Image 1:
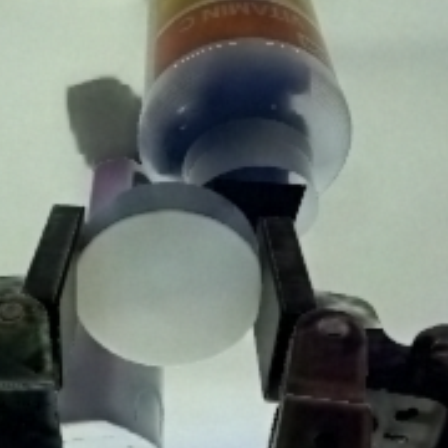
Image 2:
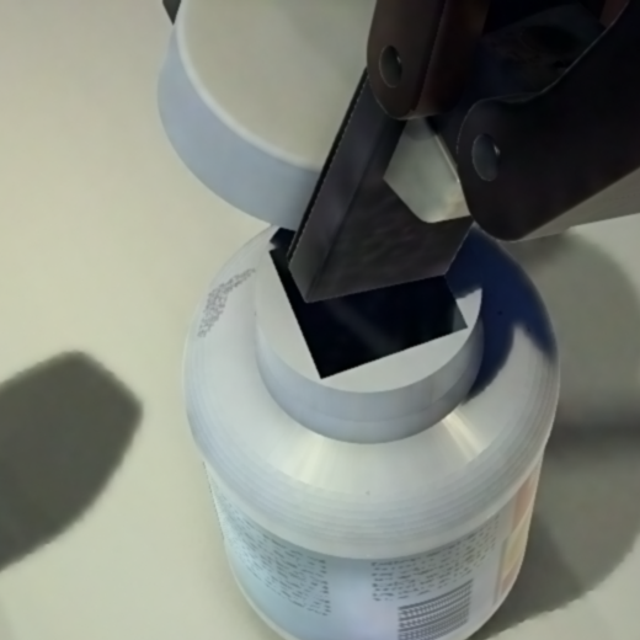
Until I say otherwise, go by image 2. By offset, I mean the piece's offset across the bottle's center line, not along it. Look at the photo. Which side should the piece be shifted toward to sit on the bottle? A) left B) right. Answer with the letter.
B

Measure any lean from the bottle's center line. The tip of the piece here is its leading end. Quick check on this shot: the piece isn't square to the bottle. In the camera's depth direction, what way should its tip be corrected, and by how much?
Away from the camera, 8°

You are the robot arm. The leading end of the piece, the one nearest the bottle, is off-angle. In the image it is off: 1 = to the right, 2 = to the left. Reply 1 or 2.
2

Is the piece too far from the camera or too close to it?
Too far from the camera, by 18.3 mm.

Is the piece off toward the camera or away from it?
away

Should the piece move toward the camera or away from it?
toward
